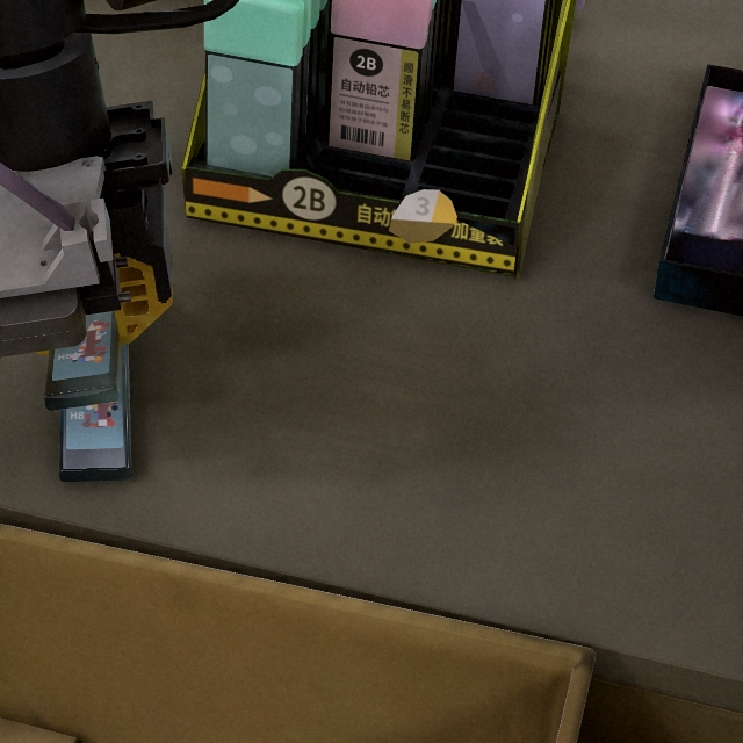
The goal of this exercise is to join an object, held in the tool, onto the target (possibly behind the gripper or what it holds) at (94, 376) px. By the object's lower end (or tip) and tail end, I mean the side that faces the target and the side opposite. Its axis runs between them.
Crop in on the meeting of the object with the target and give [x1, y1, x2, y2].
[0, 190, 350, 540]
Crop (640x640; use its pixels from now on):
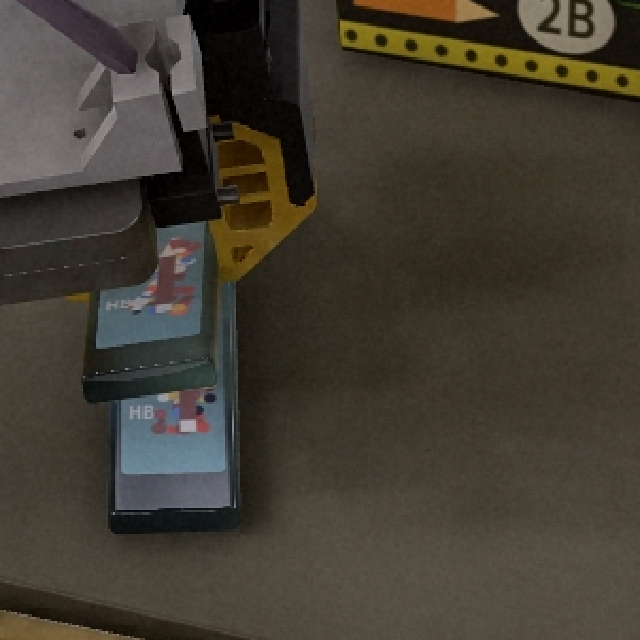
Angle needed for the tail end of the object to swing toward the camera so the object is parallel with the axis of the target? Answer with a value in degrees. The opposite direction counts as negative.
16
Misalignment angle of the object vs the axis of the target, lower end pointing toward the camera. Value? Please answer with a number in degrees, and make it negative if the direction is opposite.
16
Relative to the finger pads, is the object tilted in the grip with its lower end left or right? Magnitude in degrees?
Unclear from this view: somewhere between 25 deg left and 4 deg right. A closer look or another angle would help.
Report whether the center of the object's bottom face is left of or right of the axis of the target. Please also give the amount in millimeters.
left, 2.4 mm
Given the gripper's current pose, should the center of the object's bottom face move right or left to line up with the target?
right
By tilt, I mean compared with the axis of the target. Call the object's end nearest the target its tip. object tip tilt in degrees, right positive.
8
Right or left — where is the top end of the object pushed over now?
It is pushed over to the left.
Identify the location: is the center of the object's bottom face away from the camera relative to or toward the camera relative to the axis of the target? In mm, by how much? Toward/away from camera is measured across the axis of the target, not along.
away, 3.1 mm
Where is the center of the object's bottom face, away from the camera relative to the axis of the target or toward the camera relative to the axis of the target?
away
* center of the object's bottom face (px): (159, 284)
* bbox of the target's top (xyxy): [108, 184, 239, 512]
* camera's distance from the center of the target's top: 104.9 cm
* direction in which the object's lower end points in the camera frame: [0.12, 0.87, 0.47]
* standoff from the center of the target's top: 16.2 mm
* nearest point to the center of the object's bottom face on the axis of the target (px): (170, 292)
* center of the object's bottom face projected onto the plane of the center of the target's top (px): (162, 333)
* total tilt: 18 deg
